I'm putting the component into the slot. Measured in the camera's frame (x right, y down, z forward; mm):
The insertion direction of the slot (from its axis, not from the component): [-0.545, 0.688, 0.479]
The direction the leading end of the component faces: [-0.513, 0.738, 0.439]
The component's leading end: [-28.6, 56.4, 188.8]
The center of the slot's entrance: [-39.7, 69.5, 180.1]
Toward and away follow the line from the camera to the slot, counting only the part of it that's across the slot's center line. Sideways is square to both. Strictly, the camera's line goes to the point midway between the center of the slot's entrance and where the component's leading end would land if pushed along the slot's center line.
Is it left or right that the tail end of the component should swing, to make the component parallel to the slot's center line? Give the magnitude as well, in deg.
right, 3.5 degrees
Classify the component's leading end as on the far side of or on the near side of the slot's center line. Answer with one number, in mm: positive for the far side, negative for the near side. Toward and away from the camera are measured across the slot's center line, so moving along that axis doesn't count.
+15.9
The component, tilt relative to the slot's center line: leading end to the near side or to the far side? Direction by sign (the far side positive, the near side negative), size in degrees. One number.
-2.2
